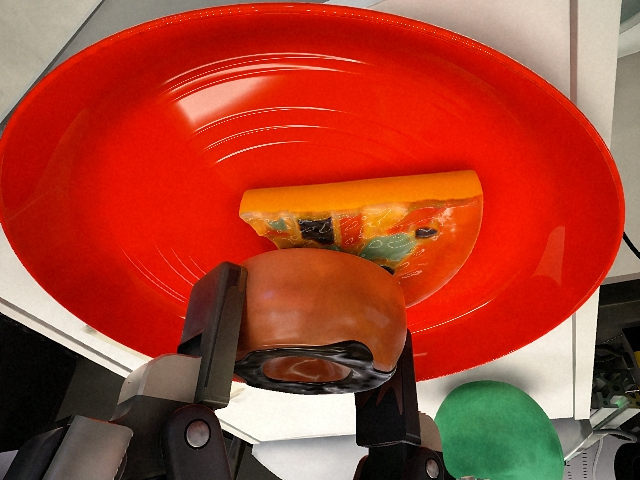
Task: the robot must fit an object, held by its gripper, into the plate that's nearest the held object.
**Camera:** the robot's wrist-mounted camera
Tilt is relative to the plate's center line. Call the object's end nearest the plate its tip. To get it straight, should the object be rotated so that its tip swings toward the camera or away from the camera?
Away from the camera
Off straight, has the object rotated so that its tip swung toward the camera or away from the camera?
Toward the camera
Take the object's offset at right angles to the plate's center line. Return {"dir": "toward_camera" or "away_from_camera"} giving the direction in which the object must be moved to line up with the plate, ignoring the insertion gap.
{"dir": "away_from_camera"}
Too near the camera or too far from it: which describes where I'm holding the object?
Too near the camera.
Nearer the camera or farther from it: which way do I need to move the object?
Farther from it.
